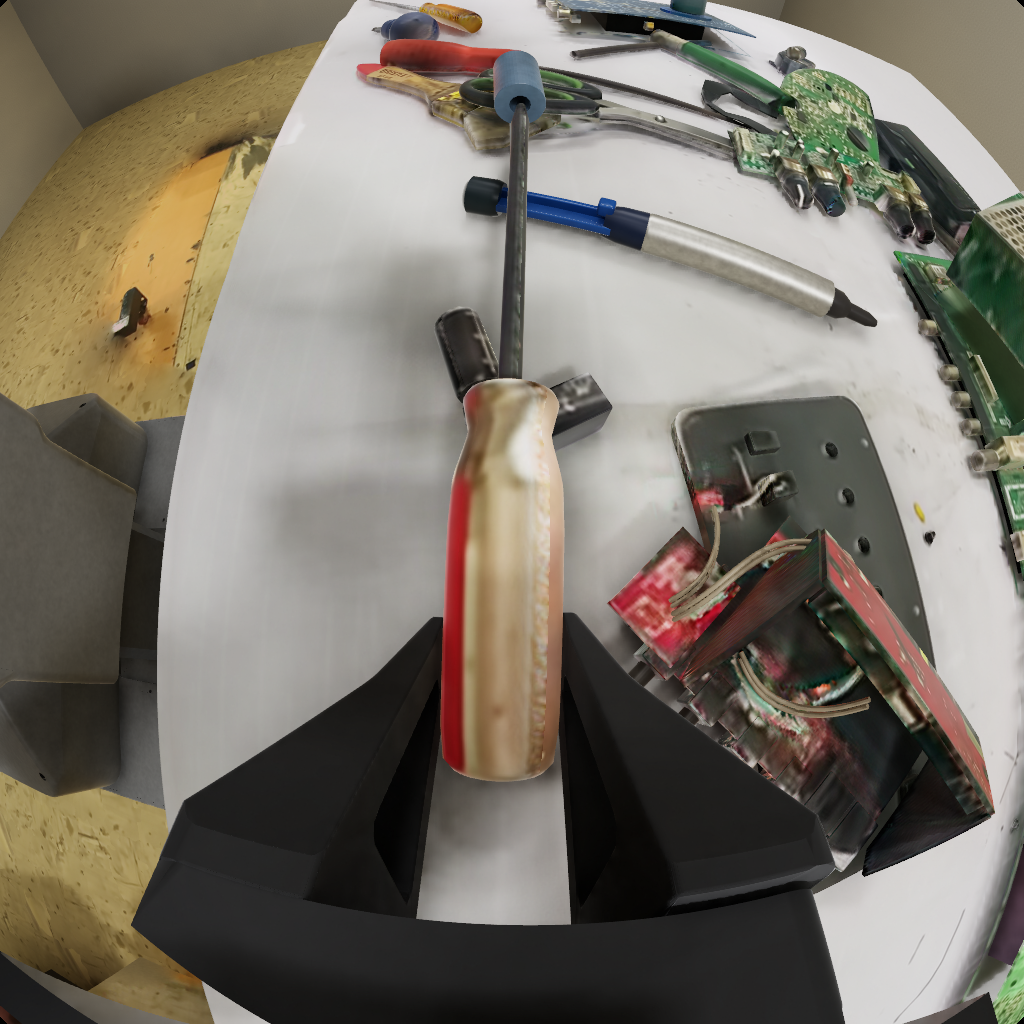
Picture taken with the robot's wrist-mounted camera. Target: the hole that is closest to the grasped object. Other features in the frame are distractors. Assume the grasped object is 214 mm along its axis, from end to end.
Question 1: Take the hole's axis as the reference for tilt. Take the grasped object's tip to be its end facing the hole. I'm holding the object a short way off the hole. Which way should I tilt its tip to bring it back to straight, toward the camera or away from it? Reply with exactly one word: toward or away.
away

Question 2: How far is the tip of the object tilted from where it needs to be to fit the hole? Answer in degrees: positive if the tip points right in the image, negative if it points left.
+4.4°

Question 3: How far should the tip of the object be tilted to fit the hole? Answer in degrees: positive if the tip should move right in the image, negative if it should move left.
-4.4°
